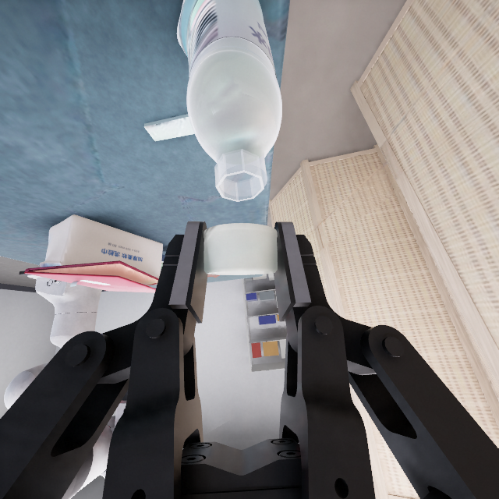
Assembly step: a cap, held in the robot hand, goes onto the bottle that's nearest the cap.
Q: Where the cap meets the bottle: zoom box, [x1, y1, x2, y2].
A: [130, 90, 330, 290]
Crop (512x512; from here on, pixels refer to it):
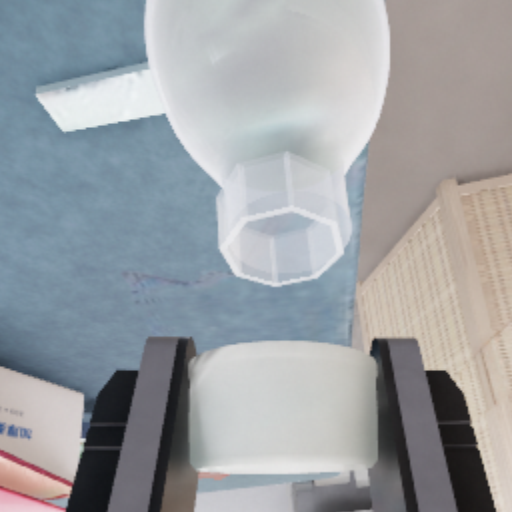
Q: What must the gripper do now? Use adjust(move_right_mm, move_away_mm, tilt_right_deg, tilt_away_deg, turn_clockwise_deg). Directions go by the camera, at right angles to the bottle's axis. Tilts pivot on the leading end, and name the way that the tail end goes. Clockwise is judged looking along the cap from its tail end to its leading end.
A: adjust(2.2, 9.3, 5, -9, 0)
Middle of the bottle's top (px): (283, 250)
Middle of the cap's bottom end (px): (283, 369)
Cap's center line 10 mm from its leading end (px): (284, 427)
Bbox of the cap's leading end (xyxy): [188, 340, 376, 389]
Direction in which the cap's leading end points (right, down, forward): [-0.02, -0.98, 0.18]
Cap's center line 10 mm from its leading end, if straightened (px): (288, 424)
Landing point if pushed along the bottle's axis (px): (269, 221)
